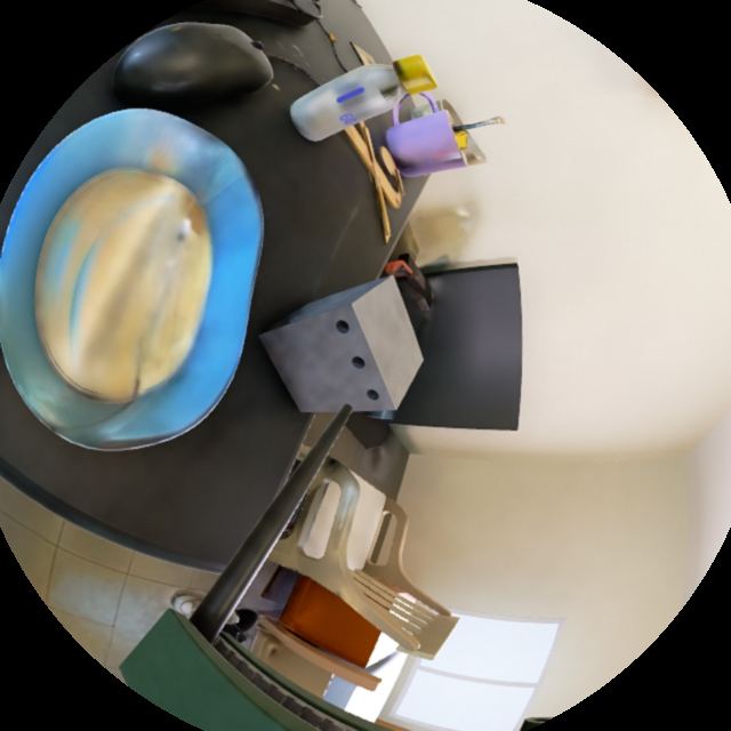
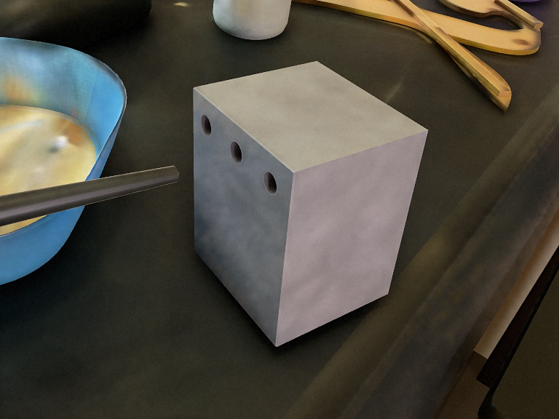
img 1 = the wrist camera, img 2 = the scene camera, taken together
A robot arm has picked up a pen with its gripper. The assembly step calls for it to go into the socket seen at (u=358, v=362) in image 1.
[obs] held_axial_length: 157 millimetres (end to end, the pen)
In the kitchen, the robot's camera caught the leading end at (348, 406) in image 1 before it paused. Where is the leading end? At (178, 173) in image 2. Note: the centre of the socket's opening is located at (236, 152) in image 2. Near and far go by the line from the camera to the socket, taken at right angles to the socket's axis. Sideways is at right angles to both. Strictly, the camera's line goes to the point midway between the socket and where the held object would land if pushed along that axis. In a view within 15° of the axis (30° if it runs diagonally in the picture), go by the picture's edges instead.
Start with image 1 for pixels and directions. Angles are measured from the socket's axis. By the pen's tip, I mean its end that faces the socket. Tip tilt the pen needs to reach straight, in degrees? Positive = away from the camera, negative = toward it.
-3.7°
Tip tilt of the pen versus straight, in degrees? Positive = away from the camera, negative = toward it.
+3.7°
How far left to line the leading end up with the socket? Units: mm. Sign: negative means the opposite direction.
8
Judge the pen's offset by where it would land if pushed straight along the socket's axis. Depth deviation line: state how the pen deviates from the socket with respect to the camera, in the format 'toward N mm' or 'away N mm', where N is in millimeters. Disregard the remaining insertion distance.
away 1 mm
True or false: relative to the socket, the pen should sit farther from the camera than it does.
False
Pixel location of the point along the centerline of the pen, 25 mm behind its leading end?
(315, 457)
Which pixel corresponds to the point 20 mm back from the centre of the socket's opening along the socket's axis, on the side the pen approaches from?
(333, 390)
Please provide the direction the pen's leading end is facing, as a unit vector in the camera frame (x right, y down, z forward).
[0.35, -0.51, 0.79]
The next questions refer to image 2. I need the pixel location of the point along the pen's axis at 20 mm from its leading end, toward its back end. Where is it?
(97, 190)
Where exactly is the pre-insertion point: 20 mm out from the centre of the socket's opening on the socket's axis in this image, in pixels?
(167, 171)
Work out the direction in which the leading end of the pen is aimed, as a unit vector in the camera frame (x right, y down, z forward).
[0.81, -0.22, 0.55]
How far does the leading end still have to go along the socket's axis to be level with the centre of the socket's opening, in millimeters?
20 mm
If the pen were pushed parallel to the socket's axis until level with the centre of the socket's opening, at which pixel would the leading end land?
(250, 152)
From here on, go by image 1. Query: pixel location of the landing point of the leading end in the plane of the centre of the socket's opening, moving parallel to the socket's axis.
(371, 375)
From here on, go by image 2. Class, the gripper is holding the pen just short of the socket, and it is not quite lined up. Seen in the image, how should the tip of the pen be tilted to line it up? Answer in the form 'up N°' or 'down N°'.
up 3.6°
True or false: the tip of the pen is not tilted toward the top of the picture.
True
